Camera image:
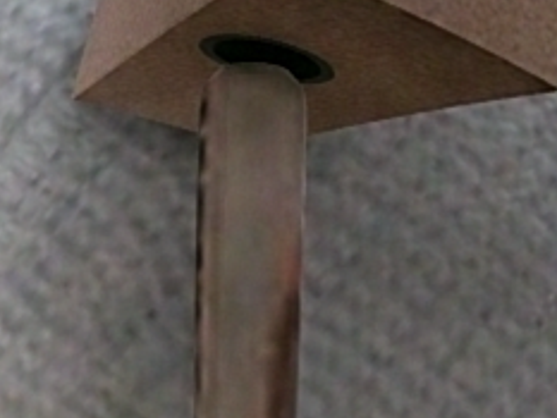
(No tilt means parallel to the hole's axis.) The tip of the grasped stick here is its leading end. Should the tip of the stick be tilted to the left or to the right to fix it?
The tip should be tilted to the right.
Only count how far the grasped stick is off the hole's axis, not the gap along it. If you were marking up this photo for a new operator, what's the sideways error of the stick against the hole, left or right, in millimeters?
Left, 1.5 mm
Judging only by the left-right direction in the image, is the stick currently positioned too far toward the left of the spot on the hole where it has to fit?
Yes
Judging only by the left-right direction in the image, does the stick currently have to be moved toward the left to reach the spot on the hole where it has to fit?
No
